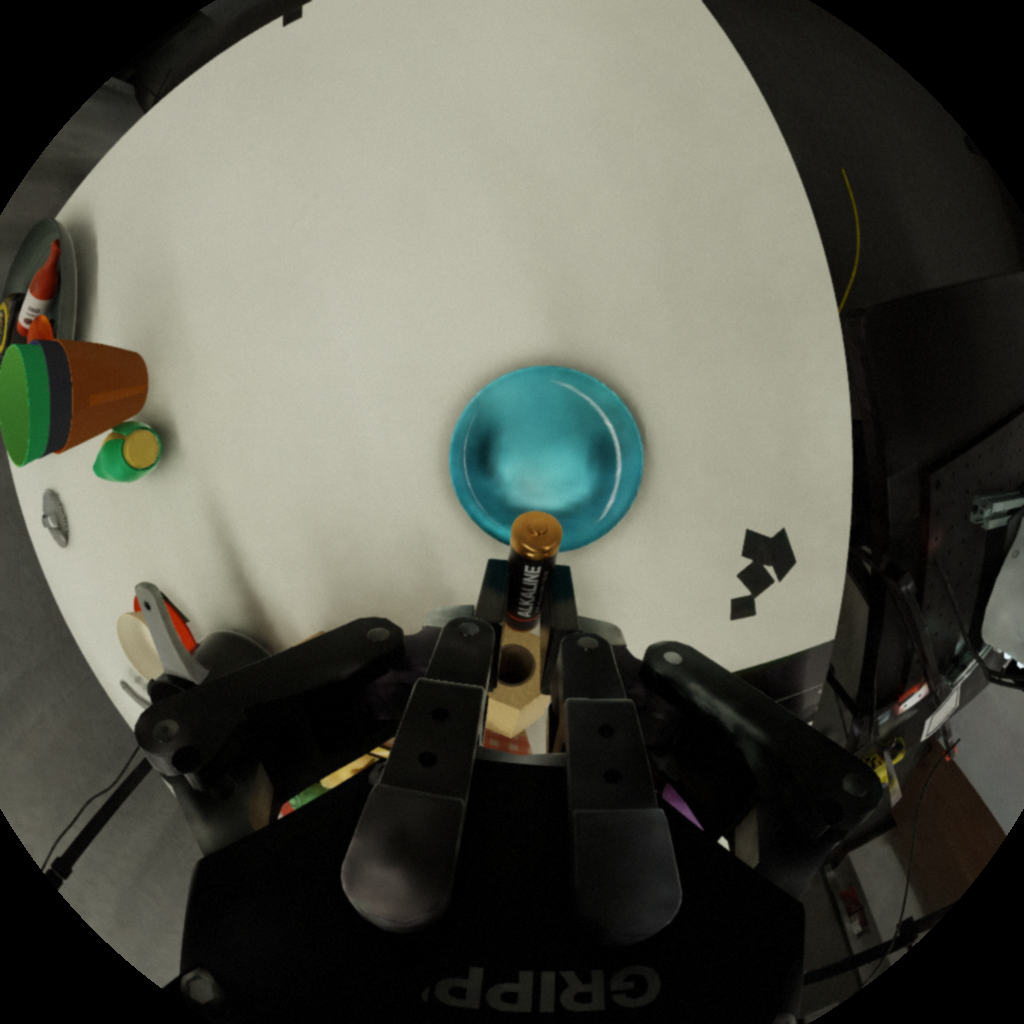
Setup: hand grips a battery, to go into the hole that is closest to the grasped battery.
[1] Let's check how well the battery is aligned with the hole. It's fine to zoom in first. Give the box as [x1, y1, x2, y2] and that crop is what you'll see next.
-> [420, 480, 660, 720]
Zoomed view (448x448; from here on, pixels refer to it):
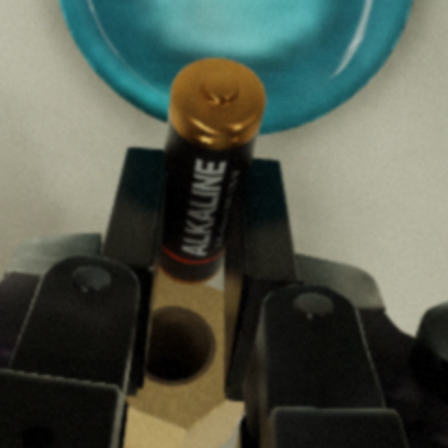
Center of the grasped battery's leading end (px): (189, 254)
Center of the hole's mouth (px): (172, 345)
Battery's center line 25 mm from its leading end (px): (202, 183)
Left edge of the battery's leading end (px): (153, 248)
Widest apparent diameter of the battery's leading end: 72 px
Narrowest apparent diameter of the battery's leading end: 63 px
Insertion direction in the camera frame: [-0.06, 0.69, 0.72]
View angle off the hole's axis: 23 deg
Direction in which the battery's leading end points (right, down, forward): [-0.07, 0.69, 0.72]
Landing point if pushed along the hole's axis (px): (179, 318)
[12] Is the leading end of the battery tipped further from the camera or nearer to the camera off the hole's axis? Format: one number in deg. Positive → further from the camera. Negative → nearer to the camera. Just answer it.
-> 0
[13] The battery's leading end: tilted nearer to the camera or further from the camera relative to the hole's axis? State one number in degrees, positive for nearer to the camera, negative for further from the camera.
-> 0
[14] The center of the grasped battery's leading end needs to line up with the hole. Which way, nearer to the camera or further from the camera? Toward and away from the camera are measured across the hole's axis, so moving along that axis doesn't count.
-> Nearer
